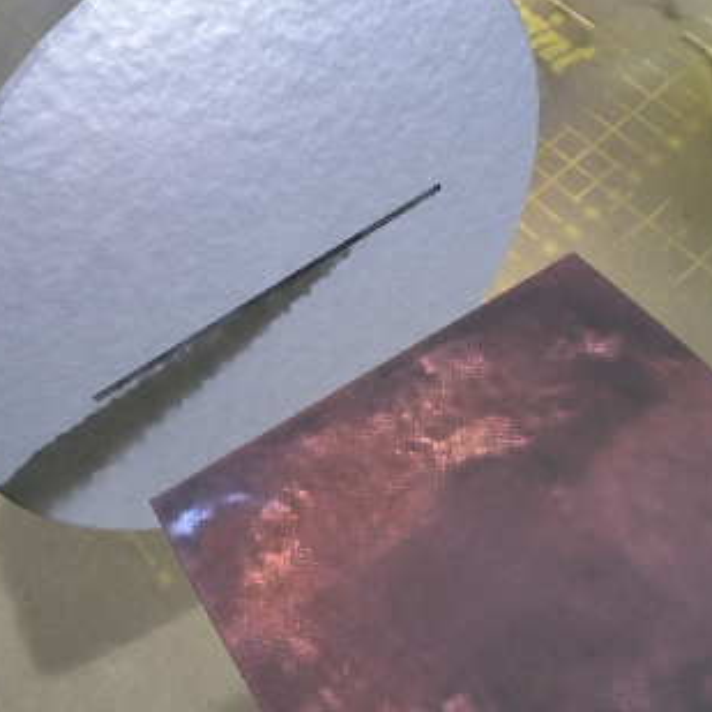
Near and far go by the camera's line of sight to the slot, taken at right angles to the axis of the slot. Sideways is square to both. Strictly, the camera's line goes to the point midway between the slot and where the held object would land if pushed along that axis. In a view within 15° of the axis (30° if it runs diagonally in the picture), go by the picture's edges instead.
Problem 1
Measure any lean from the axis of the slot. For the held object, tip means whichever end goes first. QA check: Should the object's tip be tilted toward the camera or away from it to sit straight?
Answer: The tip should be tilted 1.8° toward the camera.

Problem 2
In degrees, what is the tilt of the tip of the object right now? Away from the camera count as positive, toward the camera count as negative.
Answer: +1.8°

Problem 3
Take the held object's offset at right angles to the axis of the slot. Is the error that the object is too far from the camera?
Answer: No

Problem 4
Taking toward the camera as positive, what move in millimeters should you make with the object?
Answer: -4 mm

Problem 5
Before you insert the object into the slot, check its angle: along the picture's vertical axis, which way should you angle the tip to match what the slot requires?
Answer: Down

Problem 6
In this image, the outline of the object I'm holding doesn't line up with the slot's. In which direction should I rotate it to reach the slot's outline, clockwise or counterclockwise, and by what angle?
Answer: Clockwise, 3.9°.

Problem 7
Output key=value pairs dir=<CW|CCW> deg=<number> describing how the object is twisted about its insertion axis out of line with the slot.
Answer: dir=CCW deg=3.9

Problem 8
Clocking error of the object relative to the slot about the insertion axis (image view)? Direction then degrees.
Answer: CCW 3.9 deg
